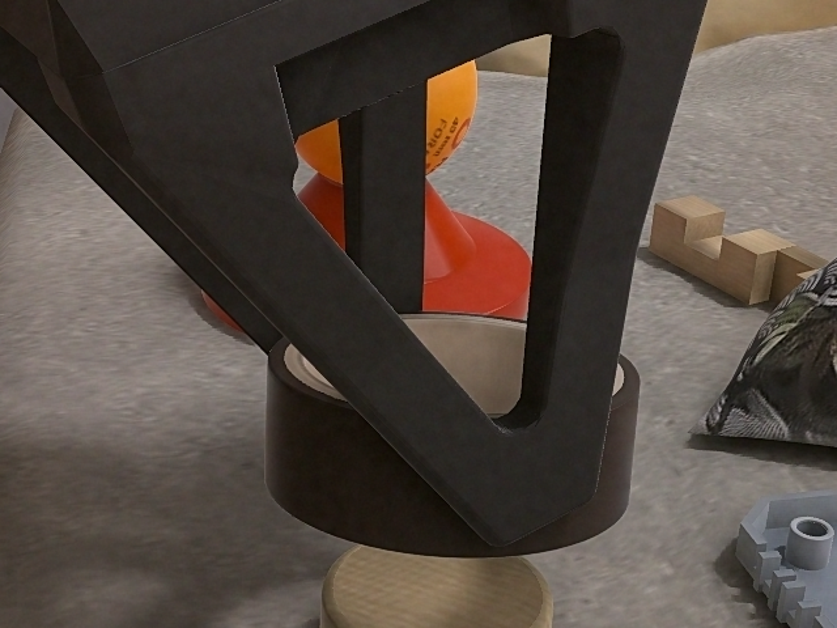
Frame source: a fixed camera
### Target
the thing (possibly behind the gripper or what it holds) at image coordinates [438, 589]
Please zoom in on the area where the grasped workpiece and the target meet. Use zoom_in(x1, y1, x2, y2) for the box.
zoom_in(180, 118, 690, 628)
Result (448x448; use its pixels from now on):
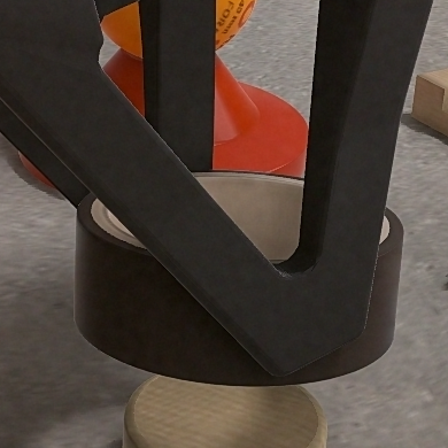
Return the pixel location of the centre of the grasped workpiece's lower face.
(233, 320)
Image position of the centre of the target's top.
(226, 414)
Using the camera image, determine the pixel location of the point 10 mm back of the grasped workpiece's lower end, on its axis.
(237, 258)
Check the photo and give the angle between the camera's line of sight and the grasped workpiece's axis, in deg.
68
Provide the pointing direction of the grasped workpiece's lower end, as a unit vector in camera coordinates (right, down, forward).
[-0.05, 0.96, 0.28]
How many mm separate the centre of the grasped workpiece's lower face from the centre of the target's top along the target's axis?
17.0 mm
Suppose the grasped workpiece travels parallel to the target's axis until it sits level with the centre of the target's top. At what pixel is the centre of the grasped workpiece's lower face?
(227, 413)
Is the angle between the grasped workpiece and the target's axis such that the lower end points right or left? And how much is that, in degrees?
0°
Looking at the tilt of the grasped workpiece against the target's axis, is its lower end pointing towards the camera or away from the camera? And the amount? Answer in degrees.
9° towards
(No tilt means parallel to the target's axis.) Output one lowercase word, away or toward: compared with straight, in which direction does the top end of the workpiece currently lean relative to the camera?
away
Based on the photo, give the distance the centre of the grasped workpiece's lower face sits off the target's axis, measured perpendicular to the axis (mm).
0.3
